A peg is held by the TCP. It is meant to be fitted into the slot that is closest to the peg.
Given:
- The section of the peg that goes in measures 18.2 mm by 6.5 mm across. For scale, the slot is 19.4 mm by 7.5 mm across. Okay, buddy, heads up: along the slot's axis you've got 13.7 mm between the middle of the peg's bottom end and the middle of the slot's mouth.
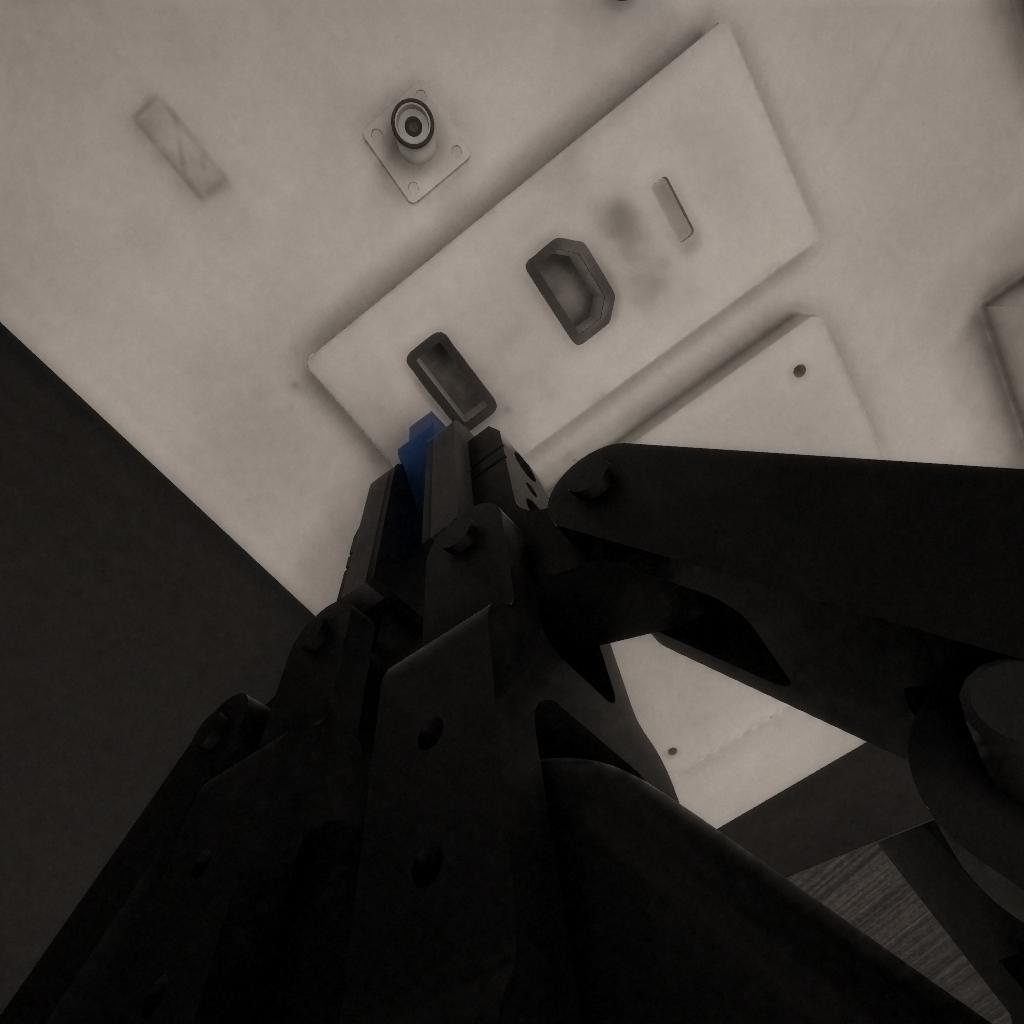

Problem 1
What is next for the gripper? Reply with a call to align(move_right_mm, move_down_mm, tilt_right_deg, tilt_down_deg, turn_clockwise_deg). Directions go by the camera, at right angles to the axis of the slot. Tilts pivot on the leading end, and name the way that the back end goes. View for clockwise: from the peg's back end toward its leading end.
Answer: align(1.9, -12.1, -2, -15, 1)

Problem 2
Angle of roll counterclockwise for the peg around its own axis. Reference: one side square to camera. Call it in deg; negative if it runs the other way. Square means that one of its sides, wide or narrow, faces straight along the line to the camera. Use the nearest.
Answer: 35.5

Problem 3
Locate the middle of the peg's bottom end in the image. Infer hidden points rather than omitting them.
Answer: (446, 446)

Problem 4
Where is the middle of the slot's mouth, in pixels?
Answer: (452, 383)

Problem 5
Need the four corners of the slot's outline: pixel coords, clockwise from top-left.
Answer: (415, 360), (439, 341), (488, 406), (464, 423)

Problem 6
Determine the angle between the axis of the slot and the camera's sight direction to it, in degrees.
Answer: 8.4°

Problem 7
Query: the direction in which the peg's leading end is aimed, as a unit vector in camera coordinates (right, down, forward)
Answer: [-0.14, -0.59, 0.79]

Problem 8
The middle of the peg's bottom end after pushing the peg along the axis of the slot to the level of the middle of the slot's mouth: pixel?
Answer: (446, 432)
